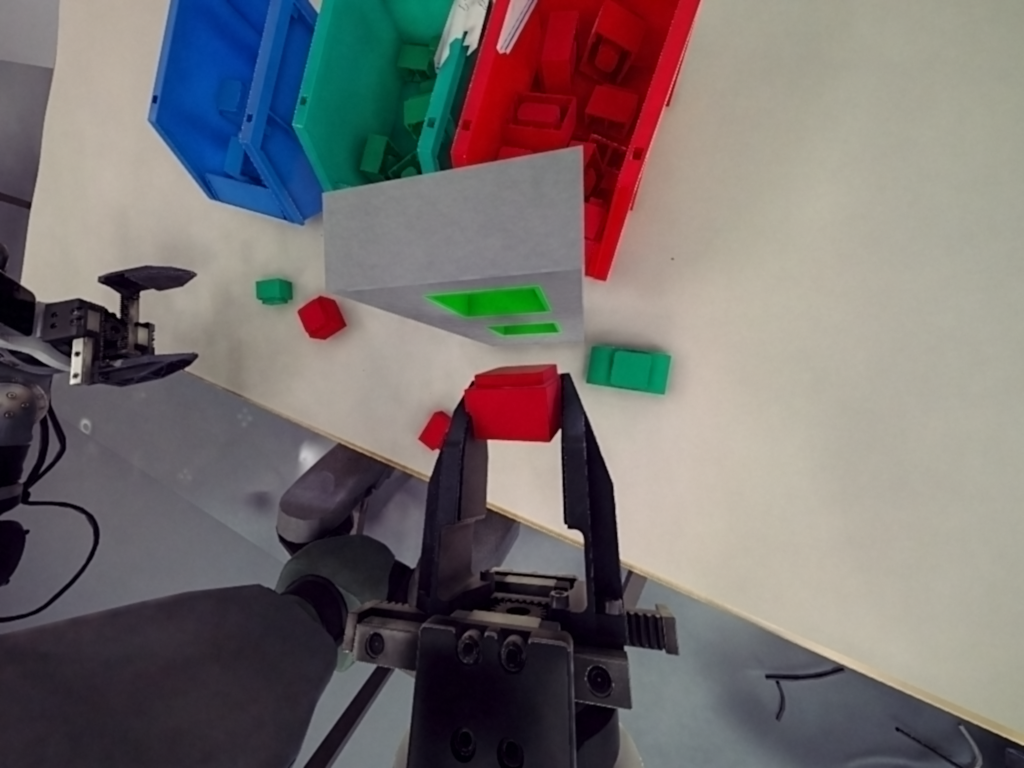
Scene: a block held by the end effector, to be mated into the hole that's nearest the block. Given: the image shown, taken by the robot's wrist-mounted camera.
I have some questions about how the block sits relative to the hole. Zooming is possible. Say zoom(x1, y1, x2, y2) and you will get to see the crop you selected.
zoom(330, 170, 640, 480)
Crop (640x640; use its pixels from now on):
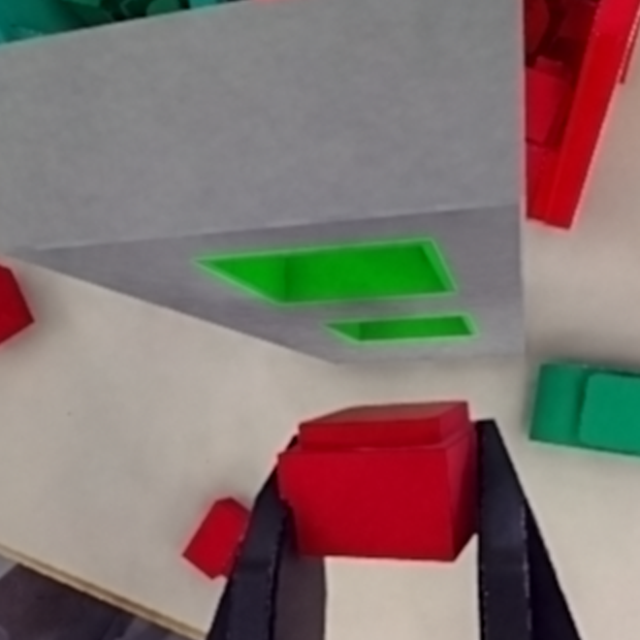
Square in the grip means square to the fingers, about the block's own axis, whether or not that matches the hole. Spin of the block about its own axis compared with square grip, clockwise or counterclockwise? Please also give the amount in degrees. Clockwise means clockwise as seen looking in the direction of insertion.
9° counterclockwise
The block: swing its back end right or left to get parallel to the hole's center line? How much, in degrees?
5° left
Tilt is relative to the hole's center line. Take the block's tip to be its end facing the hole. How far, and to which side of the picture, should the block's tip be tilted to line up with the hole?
5° to the right
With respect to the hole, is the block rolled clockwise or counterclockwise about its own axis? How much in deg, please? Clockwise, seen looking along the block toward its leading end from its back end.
10° counterclockwise
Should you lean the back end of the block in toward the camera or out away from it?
toward
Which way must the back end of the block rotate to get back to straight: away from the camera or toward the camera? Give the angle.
Toward the camera, 8°
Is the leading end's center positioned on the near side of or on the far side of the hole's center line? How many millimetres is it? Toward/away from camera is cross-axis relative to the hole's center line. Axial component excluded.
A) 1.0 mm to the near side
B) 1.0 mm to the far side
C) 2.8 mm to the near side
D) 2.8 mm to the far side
C
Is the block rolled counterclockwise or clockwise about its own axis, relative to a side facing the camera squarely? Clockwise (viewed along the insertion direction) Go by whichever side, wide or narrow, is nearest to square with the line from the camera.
Counterclockwise
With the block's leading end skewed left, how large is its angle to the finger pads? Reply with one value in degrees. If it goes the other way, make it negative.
0
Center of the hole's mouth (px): [340, 278]
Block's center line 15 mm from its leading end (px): [393, 489]
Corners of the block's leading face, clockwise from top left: [289, 424], [351, 405], [472, 398], [433, 418]
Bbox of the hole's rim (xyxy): [207, 243, 447, 302]
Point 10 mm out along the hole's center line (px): [341, 331]
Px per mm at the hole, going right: 5.3
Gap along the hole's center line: 25.3 mm
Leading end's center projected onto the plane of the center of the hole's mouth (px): [383, 274]
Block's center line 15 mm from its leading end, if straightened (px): [388, 491]
